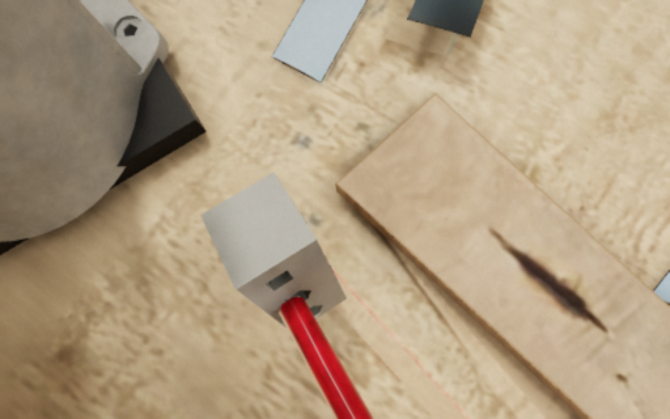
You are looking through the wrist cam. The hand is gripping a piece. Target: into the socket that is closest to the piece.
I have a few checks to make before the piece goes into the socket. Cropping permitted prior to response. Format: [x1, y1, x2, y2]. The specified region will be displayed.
[230, 270, 370, 410]
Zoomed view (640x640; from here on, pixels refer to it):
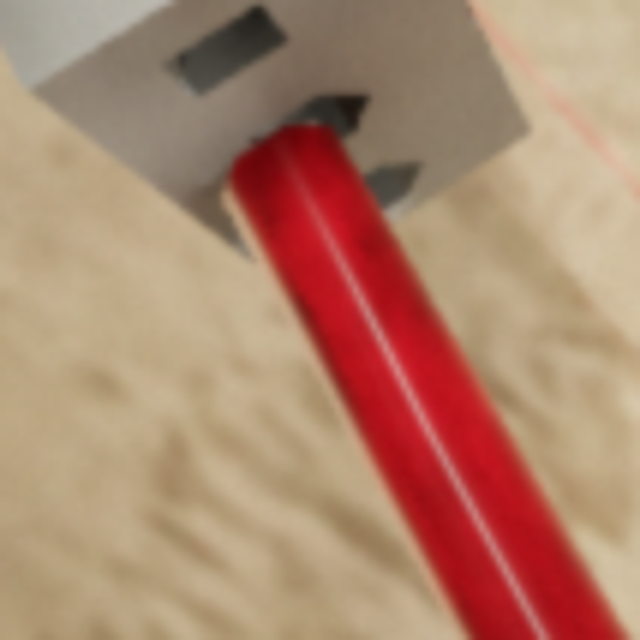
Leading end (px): (271, 151)
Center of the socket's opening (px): (304, 135)
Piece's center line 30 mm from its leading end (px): (473, 517)
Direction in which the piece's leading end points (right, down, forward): [-0.51, -0.71, 0.48]
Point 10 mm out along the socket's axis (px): (366, 246)

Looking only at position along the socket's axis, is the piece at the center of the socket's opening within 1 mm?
Yes
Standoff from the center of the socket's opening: 0.4 mm
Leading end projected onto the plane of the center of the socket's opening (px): (269, 147)
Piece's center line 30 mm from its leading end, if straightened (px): (470, 519)

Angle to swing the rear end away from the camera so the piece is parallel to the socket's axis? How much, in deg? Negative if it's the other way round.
-0.6

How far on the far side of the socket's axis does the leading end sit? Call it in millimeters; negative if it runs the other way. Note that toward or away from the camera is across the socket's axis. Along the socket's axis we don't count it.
-1.6
